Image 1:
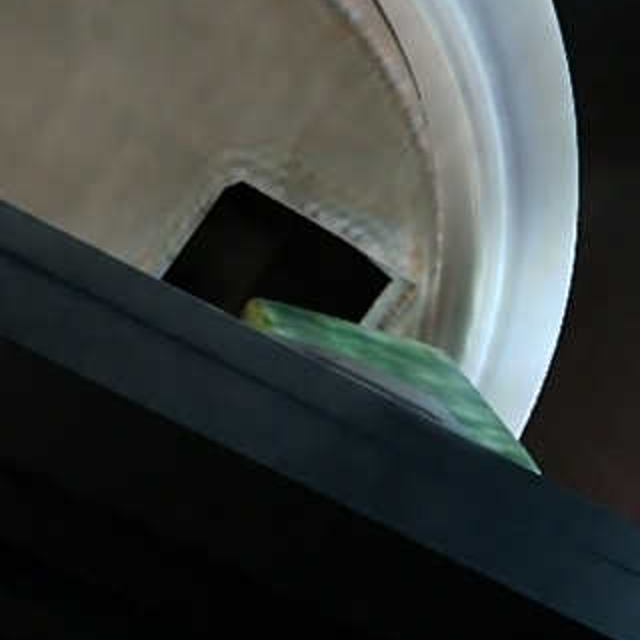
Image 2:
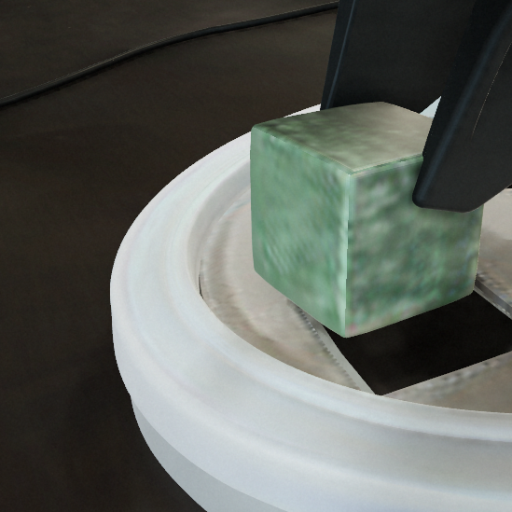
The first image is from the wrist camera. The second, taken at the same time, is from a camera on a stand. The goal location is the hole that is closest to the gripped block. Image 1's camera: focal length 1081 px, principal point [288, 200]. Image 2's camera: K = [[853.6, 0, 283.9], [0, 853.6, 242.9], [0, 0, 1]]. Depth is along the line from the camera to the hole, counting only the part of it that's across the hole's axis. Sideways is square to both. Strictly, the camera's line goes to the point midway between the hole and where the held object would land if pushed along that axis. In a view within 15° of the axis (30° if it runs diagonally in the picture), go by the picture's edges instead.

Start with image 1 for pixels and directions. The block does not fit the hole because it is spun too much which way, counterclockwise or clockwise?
counterclockwise
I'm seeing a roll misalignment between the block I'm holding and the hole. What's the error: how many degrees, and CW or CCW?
13° CCW
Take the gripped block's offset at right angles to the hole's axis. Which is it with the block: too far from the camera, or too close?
Too far from the camera, 8.6 mm.
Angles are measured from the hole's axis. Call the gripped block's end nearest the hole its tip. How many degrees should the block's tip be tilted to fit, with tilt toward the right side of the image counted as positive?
-3°
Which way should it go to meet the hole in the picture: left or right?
Left
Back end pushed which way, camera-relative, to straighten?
Away from the camera.
